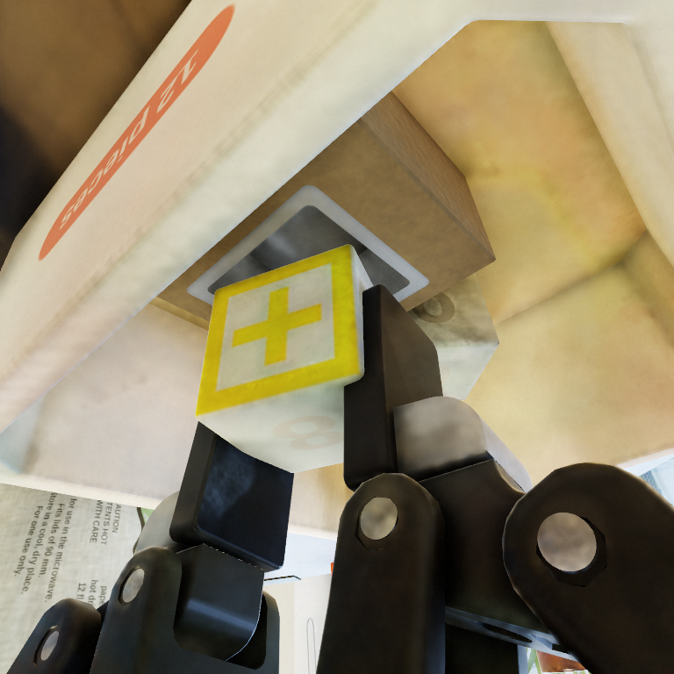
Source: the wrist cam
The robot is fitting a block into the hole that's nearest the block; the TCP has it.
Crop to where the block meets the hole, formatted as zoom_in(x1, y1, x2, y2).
zoom_in(120, 130, 480, 490)
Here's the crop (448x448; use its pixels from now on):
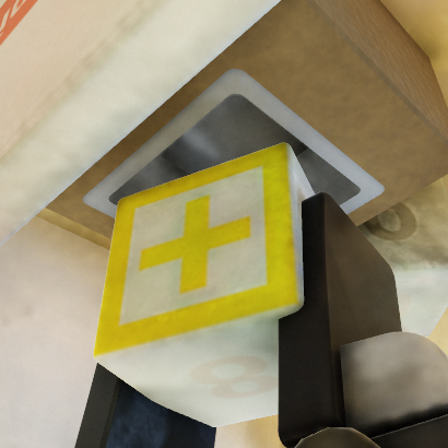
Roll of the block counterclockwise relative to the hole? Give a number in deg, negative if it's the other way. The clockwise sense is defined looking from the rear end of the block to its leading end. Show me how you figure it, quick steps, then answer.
Across its leading end, its midline runs from [161, 248] to [319, 200]
Matched to the hole, that would run from [180, 262] to [303, 181]
So it's rolled about 21° clockwise
Final answer: -21
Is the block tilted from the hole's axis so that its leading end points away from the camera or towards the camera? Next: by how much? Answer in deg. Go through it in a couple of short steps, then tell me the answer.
If it were straight, the block would be seen about 51° from end-on
It's seen about 50° from end-on
Its rear end leans 51 - 50 = 1° towards the camera, so its leading end points away from the camera
Final answer: 1° away
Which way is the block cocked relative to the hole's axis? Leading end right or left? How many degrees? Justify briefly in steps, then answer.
Leading end at [237, 224]
20 mm back along its center line: [240, 326]
If it were straight, that would be at [244, 328]
The difference has a component of 4.3 px left
At about 6.64 px/mm, that's 4.3 / 6.64 = 0.6 mm
Its rear end leans asin(0.6 / 20) = 2° that way, so its leading end points right
Final answer: 2° right
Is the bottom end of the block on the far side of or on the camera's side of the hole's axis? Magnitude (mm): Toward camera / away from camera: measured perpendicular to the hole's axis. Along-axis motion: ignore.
5.0 mm to the far side
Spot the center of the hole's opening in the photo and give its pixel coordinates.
[236, 195]
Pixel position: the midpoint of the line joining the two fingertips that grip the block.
[248, 279]
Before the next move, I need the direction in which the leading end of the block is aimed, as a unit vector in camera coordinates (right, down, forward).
[-0.05, -0.80, 0.60]
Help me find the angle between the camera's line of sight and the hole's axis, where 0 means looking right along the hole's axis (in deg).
49
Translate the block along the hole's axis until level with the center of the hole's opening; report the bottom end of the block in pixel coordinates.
[237, 214]
